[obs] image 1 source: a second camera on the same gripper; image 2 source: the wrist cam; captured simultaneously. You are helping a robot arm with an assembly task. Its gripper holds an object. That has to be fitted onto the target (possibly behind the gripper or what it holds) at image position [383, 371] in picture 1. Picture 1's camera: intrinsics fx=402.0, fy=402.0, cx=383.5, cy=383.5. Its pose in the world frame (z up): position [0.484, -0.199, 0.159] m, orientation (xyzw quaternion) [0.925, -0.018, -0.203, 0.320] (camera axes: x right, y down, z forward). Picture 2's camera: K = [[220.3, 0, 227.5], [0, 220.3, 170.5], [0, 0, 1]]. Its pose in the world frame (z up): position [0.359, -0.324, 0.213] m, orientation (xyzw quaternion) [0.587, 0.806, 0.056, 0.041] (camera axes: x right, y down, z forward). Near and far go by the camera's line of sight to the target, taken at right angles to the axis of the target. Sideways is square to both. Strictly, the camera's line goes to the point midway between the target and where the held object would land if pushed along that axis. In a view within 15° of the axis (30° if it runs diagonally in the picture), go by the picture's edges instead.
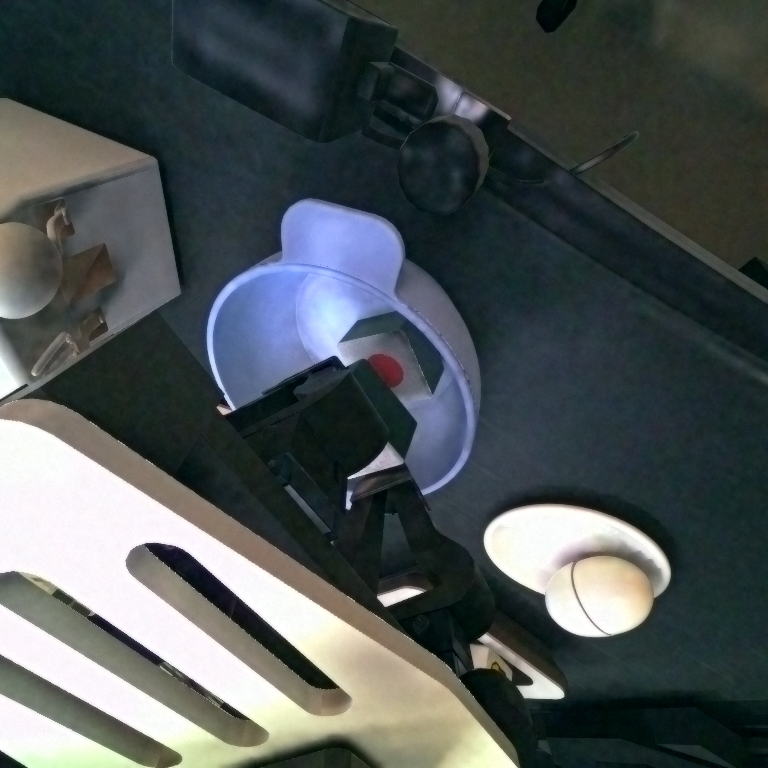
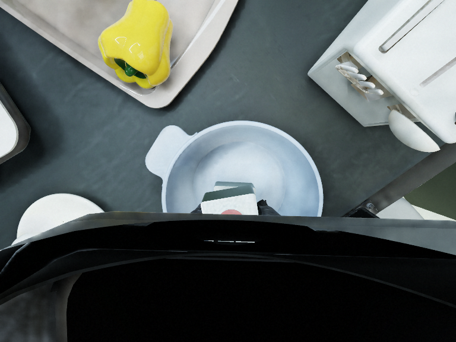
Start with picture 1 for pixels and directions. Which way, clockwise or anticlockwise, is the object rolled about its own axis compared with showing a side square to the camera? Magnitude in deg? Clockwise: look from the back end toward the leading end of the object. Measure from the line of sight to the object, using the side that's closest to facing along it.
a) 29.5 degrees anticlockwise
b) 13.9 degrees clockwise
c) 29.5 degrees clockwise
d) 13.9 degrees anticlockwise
c
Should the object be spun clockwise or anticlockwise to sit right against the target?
clockwise
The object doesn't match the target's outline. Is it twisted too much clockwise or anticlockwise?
anticlockwise
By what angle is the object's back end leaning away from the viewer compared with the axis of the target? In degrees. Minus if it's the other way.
-2.9
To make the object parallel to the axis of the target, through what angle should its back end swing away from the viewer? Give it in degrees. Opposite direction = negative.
2.9
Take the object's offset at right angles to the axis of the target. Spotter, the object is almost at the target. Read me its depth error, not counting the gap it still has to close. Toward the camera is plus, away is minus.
-4.3 mm
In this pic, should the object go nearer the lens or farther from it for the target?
Nearer
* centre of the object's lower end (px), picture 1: [361, 405]
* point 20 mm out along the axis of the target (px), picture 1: [366, 399]
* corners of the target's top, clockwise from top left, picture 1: [334, 344], [402, 329], [433, 399], [368, 406]
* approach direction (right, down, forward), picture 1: [0.36, -0.60, 0.71]
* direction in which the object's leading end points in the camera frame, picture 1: [0.30, -0.60, 0.75]
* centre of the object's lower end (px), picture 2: [231, 210]
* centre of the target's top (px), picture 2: [233, 206]
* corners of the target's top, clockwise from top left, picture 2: [213, 185], [256, 187], [253, 227], [212, 225]
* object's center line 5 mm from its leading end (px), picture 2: [231, 212]
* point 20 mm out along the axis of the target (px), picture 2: [234, 214]
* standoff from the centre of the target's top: 20.3 mm
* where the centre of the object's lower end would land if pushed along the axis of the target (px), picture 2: [231, 202]
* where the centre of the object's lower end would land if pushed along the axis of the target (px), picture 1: [379, 377]
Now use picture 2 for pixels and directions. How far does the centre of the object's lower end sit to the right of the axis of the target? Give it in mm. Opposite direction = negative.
-1.9
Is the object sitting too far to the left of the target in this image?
Yes
